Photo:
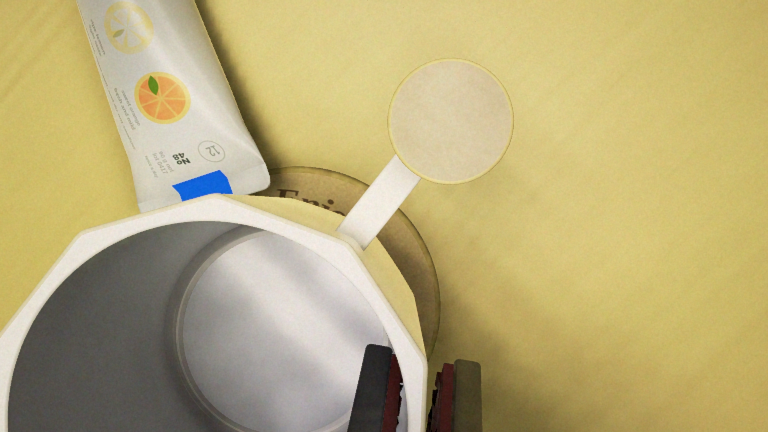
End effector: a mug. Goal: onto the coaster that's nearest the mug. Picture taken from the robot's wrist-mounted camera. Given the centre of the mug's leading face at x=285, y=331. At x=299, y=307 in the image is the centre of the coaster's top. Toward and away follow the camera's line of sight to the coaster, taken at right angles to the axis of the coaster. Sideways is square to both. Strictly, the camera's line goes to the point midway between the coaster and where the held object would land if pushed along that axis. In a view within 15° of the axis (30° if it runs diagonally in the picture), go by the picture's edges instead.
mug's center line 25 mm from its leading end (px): x=273, y=345
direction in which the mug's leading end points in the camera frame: [0.02, -0.02, 1.00]
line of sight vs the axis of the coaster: 17.8°
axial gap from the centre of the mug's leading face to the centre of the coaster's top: 29.7 mm
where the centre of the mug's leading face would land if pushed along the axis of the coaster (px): x=300, y=306
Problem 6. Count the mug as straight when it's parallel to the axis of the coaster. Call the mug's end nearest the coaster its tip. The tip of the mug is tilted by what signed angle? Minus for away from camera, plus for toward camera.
-7.9°
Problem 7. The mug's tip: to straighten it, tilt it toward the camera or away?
Toward, by 7.9°.
